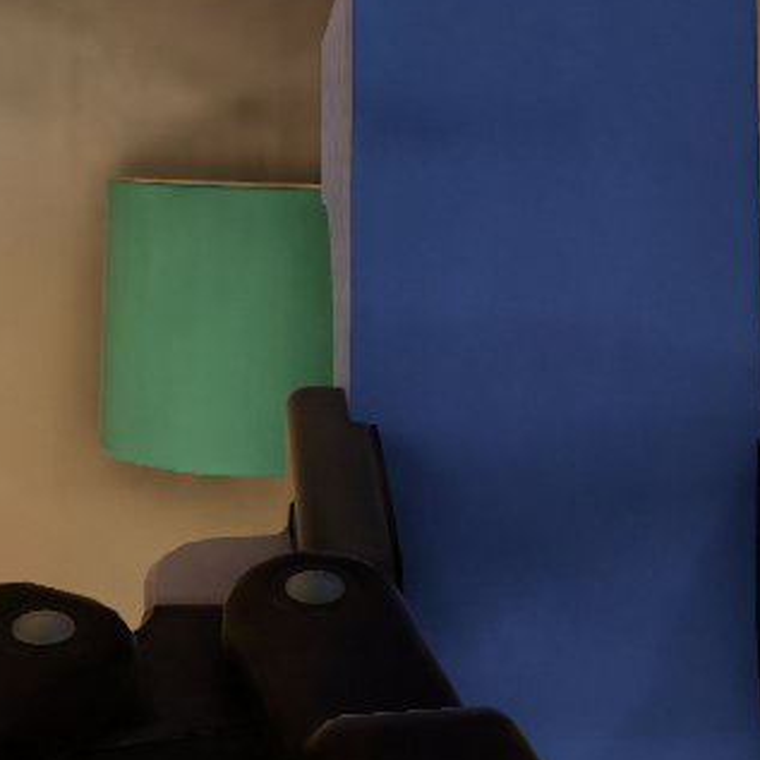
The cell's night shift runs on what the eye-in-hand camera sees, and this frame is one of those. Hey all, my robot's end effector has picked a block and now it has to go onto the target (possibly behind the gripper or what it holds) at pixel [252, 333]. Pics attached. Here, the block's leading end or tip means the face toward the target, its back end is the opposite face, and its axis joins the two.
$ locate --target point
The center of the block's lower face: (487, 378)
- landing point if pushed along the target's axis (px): (442, 350)
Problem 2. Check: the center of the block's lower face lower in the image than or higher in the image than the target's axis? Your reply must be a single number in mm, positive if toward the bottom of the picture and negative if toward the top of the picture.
2.3
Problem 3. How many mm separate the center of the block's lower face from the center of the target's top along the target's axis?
Hard to tell when looking along the axis: probably 6 to 29 mm. A look from the side would help.
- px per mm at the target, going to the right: 8.2
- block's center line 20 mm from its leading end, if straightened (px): (532, 406)
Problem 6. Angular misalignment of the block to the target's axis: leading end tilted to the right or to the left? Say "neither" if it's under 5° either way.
neither
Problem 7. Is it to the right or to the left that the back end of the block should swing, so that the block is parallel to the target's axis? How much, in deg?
right, 3°
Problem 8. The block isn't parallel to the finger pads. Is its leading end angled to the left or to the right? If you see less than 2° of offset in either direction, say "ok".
ok
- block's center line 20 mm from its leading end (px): (522, 368)
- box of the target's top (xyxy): [201, 188, 304, 475]
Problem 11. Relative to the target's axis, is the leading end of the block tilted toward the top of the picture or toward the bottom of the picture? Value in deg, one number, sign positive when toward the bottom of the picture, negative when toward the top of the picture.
11
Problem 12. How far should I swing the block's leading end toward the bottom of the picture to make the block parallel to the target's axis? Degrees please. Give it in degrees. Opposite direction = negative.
-11
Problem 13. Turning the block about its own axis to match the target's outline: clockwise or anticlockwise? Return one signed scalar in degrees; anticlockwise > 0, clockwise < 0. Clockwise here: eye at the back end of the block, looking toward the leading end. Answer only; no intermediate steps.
0
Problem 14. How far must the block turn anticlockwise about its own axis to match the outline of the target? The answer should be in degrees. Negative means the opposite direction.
0
